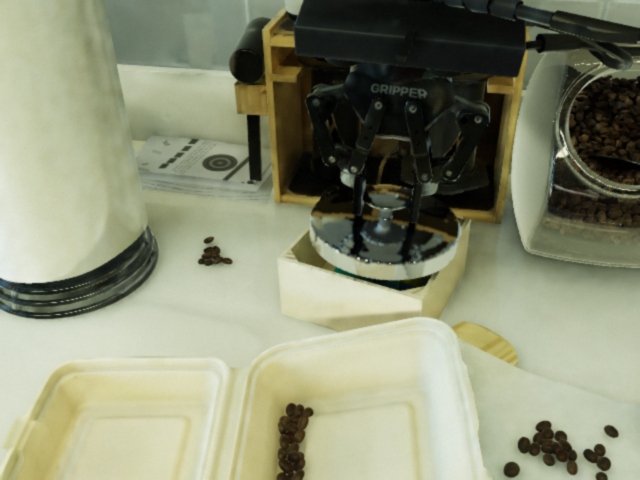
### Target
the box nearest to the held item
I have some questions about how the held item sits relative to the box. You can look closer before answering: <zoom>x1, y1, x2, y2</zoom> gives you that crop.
<zoom>200, 110, 530, 440</zoom>
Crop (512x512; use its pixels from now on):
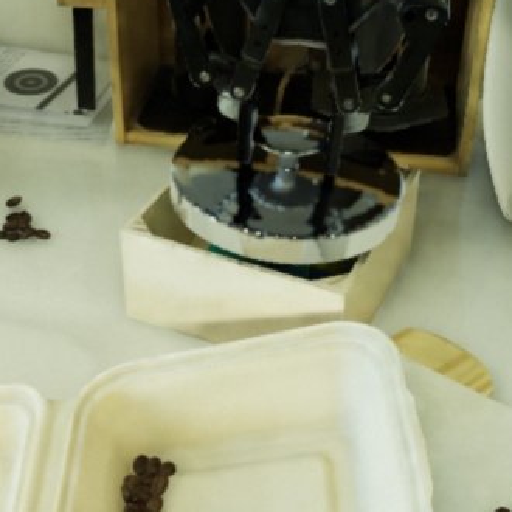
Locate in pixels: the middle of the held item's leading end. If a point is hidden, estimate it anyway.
[284, 195]
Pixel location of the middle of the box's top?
[276, 198]
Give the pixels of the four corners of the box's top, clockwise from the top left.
[221, 121], [421, 168], [347, 296], [118, 230]
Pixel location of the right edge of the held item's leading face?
[399, 204]
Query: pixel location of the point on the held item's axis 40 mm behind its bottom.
[291, 132]
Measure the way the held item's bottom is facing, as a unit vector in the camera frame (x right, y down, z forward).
[-0.04, 0.83, 0.55]
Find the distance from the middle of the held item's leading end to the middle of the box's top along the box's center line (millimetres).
10.7 mm
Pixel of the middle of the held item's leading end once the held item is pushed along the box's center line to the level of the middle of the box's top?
[283, 210]
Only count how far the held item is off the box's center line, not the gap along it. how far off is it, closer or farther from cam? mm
closer, 12.3 mm
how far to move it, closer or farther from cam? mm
farther, 12.3 mm
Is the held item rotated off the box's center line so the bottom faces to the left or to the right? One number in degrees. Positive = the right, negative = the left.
-3
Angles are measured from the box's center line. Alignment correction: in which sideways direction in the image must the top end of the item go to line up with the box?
Left
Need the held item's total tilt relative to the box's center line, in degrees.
4°
